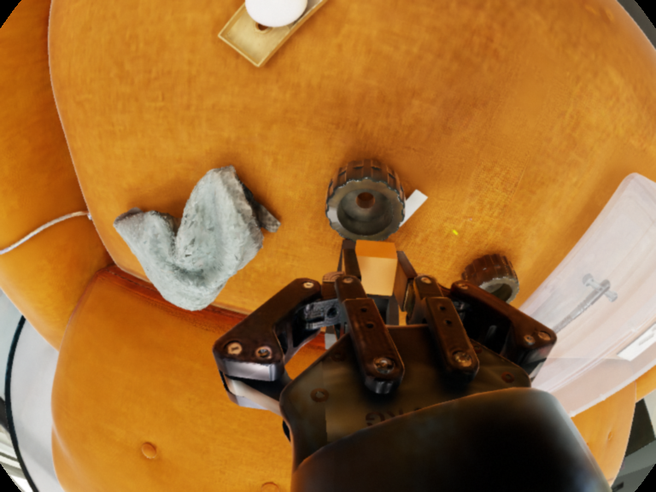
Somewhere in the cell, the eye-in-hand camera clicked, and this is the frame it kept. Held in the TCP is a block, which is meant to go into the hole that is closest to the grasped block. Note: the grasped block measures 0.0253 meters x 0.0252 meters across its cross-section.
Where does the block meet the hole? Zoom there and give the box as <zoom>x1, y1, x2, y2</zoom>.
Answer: <zoom>320, 220, 450, 350</zoom>
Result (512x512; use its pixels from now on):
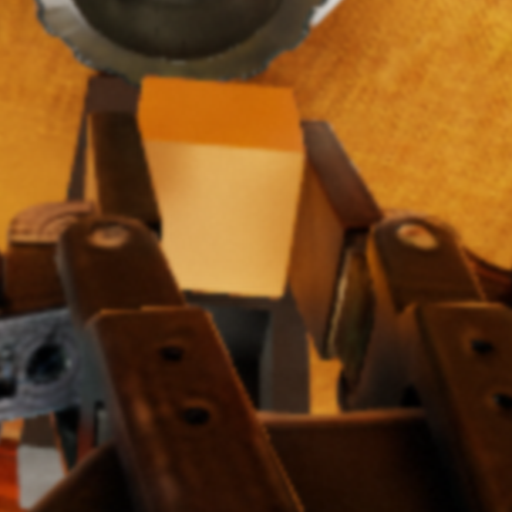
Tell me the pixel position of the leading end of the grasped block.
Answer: [203, 251]
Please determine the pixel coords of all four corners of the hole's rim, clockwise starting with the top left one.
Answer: [117, 297], [271, 310], [271, 439], [100, 423]
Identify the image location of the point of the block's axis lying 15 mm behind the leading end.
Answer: [213, 170]
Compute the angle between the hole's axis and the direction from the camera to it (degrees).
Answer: 38.3
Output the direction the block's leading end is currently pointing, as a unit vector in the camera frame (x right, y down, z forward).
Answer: [-0.03, 0.92, 0.39]
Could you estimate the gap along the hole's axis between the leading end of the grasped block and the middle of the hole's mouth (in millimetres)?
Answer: 23
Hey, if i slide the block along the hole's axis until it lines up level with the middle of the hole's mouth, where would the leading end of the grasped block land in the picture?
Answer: [190, 339]
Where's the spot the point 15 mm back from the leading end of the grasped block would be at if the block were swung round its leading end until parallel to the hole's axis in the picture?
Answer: [212, 184]
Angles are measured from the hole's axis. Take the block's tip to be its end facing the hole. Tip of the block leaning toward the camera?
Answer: Yes
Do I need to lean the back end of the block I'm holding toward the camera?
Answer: Yes.
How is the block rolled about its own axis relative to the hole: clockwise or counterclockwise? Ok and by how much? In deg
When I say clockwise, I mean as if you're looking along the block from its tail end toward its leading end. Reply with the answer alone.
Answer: 0.1 degrees clockwise
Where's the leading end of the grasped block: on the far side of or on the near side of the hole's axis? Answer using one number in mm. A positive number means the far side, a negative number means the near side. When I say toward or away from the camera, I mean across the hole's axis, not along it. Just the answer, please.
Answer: 6
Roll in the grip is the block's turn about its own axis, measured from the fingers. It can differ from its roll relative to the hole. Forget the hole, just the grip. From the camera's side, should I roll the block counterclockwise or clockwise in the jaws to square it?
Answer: counterclockwise
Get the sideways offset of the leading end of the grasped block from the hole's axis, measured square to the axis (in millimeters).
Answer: 6
